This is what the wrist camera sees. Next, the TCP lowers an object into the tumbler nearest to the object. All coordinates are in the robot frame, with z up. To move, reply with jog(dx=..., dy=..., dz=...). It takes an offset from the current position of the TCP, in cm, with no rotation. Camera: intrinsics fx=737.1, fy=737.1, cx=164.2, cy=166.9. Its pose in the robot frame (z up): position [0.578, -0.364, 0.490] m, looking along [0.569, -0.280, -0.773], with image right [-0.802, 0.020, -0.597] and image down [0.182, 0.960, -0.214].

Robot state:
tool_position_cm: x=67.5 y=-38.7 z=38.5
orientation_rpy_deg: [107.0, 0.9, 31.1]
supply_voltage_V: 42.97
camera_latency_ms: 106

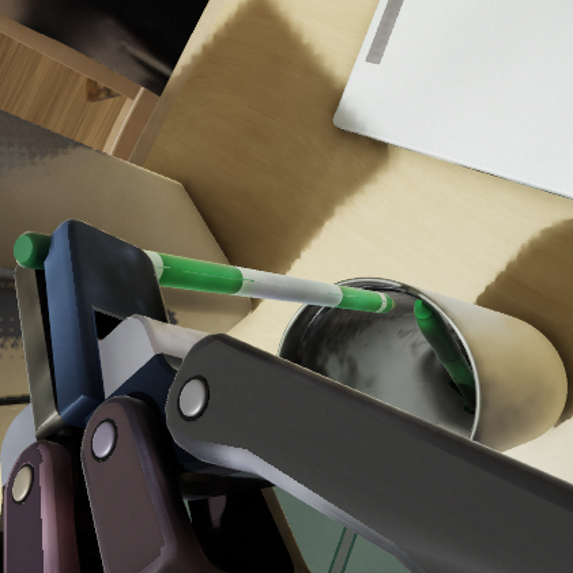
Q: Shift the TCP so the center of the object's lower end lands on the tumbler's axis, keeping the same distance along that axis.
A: jog(dx=1.3, dy=2.8, dz=0.0)

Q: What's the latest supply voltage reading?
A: 42.97 V
